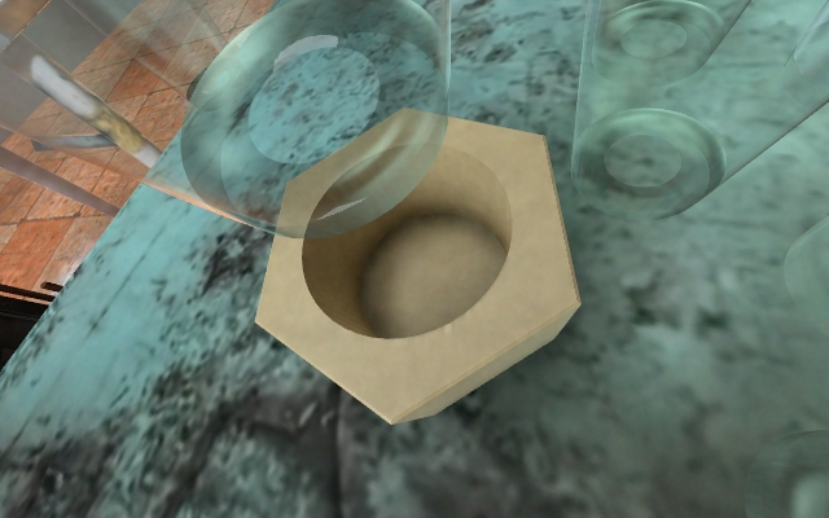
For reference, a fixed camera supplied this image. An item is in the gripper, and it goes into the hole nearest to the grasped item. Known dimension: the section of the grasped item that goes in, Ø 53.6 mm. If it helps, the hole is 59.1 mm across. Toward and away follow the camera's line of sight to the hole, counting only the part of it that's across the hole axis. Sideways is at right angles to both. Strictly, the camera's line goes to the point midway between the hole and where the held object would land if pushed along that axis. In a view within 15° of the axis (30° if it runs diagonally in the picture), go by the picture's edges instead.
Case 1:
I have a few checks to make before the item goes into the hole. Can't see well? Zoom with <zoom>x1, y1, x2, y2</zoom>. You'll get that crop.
<zoom>120, 0, 580, 460</zoom>
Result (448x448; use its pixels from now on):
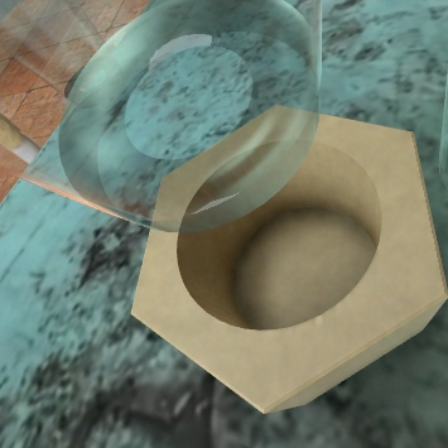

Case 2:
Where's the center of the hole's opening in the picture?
(270, 222)

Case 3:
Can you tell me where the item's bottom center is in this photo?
(201, 122)

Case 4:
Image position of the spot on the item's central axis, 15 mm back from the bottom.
(152, 48)

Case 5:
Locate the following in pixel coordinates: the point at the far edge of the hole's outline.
(229, 159)

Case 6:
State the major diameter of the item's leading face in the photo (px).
241 px

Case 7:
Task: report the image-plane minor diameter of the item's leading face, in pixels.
181 px

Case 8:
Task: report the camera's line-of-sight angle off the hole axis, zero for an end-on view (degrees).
35°

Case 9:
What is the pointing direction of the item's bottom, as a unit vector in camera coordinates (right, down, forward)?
[0.20, 0.30, 0.93]

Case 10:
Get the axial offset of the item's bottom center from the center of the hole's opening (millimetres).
33.0 mm

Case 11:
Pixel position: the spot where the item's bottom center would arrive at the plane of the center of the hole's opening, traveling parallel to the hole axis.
(260, 212)

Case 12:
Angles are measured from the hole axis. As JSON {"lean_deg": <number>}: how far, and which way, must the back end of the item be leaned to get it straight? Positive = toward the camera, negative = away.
{"lean_deg": -7}

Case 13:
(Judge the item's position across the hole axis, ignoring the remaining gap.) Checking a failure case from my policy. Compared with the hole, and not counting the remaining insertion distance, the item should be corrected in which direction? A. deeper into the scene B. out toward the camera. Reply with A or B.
B

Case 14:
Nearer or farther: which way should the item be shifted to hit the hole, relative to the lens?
Nearer

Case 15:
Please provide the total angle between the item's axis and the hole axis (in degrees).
7°
